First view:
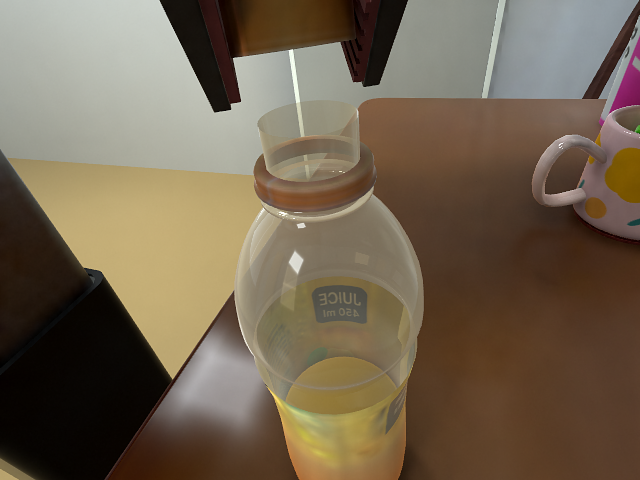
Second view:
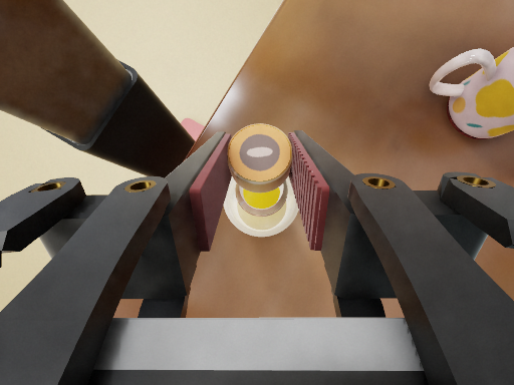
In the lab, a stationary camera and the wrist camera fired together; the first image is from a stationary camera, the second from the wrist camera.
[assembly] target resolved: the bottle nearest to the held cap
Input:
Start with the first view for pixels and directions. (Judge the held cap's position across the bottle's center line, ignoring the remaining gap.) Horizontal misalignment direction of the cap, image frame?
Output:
left
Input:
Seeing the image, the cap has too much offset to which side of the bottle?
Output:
The left
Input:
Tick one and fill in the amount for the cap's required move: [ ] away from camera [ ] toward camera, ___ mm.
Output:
Toward camera, 9.9 mm
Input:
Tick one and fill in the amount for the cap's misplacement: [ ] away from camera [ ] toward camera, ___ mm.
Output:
Away from camera, 9.9 mm
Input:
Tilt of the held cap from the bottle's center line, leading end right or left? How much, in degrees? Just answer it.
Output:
1° right
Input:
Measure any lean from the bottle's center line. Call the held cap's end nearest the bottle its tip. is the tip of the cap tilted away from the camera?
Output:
no
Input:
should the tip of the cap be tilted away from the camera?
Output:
yes
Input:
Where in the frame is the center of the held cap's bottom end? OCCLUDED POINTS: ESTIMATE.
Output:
(292, 48)
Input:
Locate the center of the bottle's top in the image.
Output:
(312, 157)
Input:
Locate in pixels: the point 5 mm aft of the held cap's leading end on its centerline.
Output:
(288, 25)
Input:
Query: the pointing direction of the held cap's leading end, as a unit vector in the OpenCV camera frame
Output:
[0.13, 0.86, 0.49]
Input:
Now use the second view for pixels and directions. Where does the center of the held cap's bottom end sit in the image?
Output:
(260, 163)
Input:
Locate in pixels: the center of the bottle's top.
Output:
(261, 189)
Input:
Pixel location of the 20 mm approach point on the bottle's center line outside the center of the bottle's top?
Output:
(261, 184)
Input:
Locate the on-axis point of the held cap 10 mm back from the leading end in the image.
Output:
(259, 155)
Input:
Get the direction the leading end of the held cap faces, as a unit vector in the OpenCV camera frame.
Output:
[0.03, 0.28, 0.96]
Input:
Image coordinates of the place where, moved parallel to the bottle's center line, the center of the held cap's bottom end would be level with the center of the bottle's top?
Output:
(260, 173)
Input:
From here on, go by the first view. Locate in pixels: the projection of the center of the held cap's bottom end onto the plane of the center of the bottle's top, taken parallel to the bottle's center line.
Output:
(304, 144)
